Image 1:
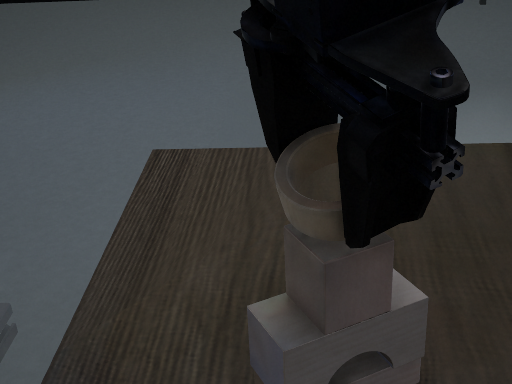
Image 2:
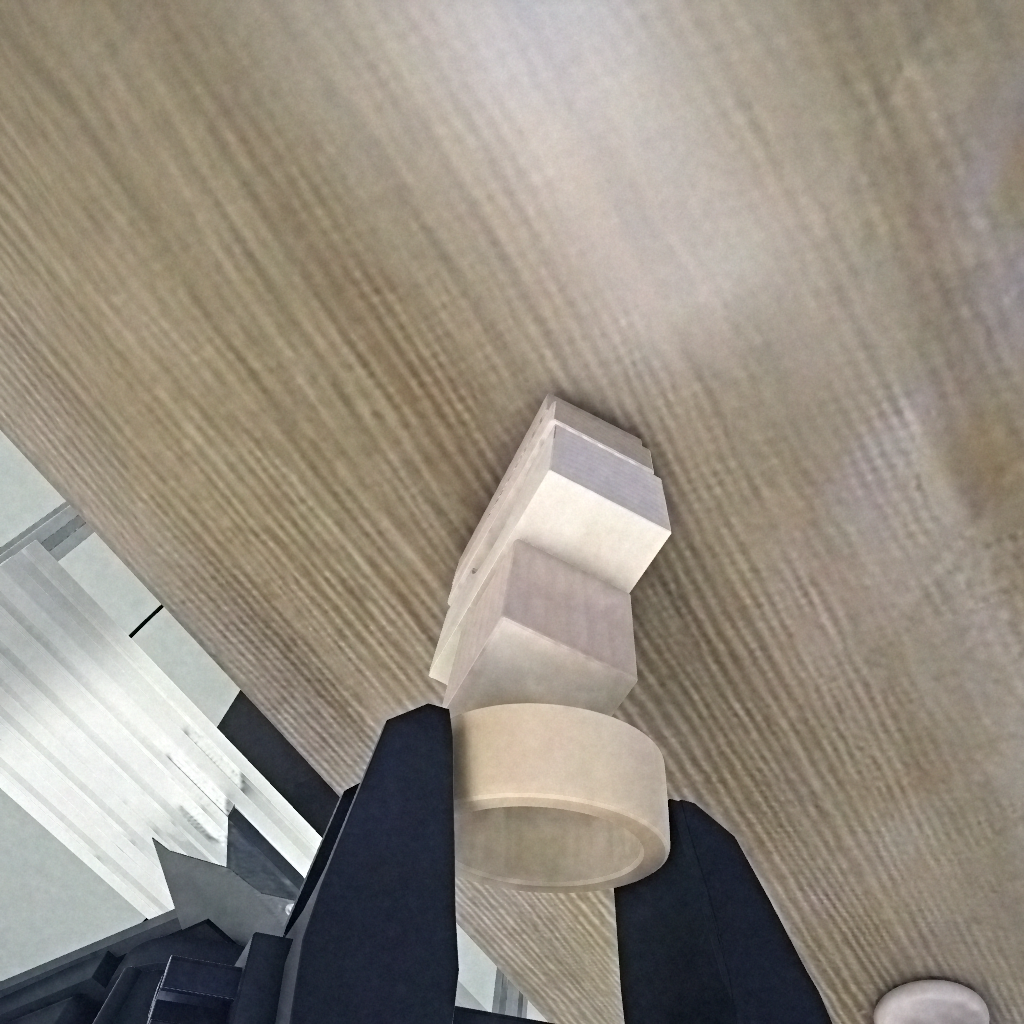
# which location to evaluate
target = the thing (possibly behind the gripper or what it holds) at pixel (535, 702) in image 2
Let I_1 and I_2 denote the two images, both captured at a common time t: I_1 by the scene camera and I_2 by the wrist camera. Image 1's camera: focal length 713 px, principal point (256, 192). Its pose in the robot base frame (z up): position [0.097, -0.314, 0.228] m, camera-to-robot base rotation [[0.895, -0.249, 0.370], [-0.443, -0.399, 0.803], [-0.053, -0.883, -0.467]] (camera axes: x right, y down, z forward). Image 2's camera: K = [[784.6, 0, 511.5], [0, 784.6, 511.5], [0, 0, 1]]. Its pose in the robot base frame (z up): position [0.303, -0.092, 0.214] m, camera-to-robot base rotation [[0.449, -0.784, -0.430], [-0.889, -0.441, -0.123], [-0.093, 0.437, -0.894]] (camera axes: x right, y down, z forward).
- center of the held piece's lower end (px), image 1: (342, 194)
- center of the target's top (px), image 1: (337, 232)
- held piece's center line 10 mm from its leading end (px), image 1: (337, 173)
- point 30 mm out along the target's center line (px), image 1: (337, 154)
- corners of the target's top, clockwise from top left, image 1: (281, 225), (350, 204), (396, 239), (323, 263)
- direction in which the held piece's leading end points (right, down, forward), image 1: [0.24, 0.68, 0.69]
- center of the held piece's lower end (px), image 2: (541, 764)
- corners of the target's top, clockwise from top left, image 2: (501, 614), (641, 681), (566, 781), (435, 722)
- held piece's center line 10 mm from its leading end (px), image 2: (539, 821)
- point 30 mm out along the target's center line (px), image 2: (523, 828)
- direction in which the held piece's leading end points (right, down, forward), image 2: [0.07, -0.72, 0.69]
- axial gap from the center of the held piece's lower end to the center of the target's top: 15.7 mm
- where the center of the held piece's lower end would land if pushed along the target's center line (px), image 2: (546, 704)
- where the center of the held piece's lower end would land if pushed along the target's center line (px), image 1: (342, 233)

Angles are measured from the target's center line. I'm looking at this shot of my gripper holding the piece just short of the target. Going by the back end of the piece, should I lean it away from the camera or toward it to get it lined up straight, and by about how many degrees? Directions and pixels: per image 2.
Toward the camera, 20°

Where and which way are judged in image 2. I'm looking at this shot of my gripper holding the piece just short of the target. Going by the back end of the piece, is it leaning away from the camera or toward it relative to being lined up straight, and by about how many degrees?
Away from the camera, 20°

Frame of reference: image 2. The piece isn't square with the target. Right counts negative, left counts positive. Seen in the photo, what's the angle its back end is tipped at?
-2°

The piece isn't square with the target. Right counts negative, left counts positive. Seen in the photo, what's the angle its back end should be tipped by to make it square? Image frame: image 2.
2°

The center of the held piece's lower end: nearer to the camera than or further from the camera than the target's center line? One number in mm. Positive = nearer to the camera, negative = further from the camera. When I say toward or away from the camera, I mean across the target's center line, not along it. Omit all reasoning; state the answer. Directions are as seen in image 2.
-0.1

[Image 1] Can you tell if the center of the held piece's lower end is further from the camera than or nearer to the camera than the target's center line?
nearer

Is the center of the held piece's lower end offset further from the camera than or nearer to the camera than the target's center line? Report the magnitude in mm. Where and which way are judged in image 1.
1.2 mm nearer

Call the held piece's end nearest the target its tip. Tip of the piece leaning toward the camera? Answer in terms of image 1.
No
